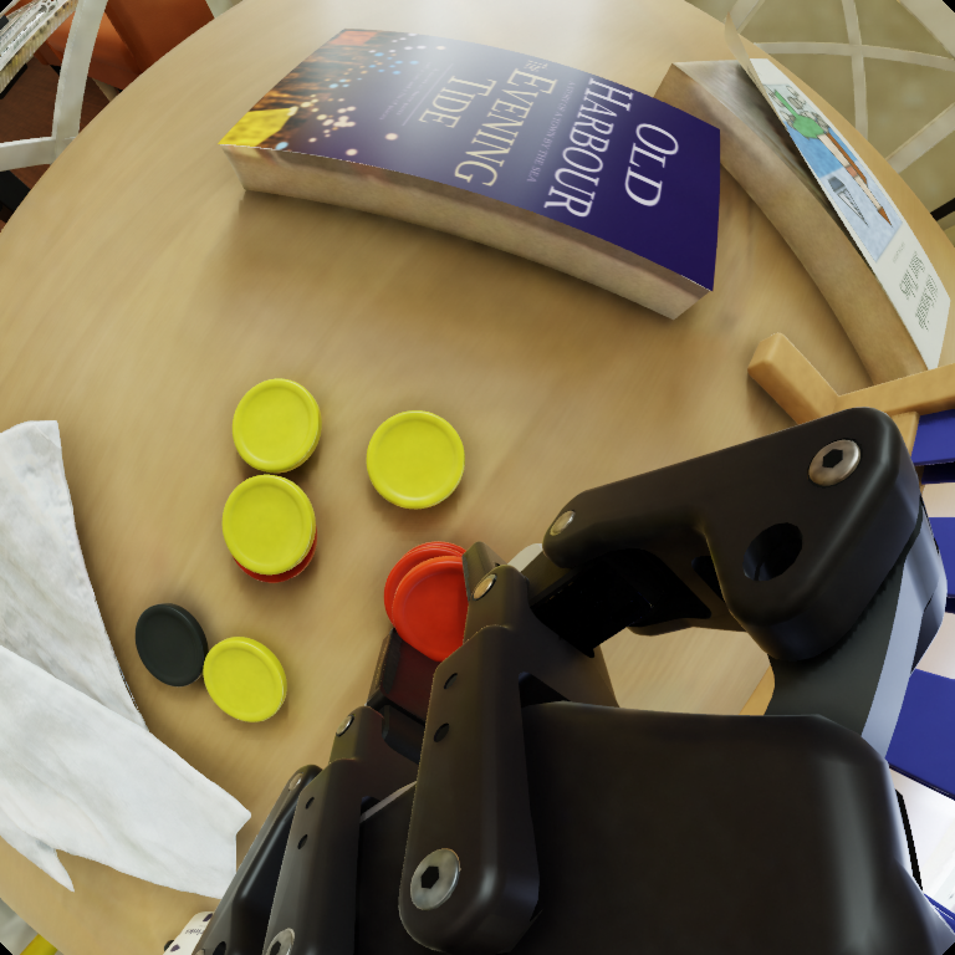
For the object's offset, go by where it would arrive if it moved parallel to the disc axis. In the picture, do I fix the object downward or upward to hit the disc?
Fix it upward in the picture.
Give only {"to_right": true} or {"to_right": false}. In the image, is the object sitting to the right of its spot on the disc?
{"to_right": true}
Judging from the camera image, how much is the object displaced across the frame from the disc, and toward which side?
3.9 mm toward the right
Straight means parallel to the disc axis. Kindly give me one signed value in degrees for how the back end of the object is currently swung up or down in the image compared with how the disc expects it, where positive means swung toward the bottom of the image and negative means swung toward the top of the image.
+10.6°
